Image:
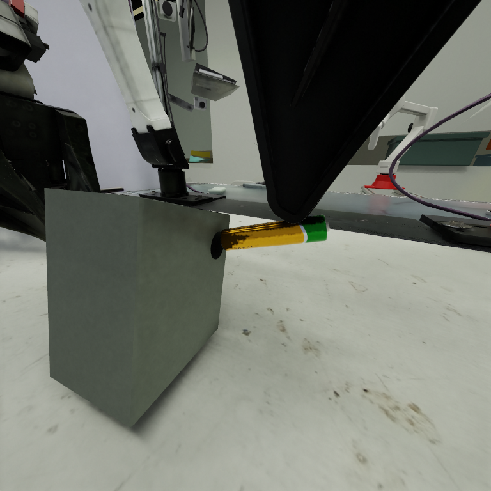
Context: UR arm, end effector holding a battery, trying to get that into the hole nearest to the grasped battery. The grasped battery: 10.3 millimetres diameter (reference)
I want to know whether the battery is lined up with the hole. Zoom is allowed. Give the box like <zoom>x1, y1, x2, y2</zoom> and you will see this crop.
<zoom>190, 220, 310, 340</zoom>
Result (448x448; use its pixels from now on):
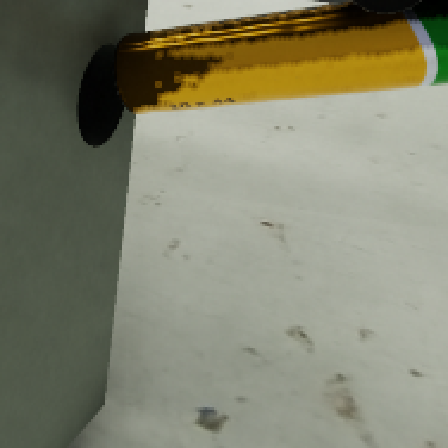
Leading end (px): [131, 75]
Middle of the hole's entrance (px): [104, 95]
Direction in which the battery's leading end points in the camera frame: [-0.93, 0.10, 0.36]
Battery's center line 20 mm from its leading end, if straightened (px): [287, 100]
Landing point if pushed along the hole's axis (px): [111, 71]
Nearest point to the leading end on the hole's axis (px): [124, 99]

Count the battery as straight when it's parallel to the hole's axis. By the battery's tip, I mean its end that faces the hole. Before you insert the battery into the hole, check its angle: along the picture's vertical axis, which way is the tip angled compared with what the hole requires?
Down

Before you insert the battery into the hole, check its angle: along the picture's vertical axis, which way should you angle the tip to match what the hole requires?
Up

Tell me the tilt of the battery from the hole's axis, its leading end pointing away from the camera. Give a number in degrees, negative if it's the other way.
4

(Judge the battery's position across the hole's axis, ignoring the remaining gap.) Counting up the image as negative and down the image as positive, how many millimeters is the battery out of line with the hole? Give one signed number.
-3.1 mm

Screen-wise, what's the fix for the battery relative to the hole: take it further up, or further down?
Take it further down on the screen.
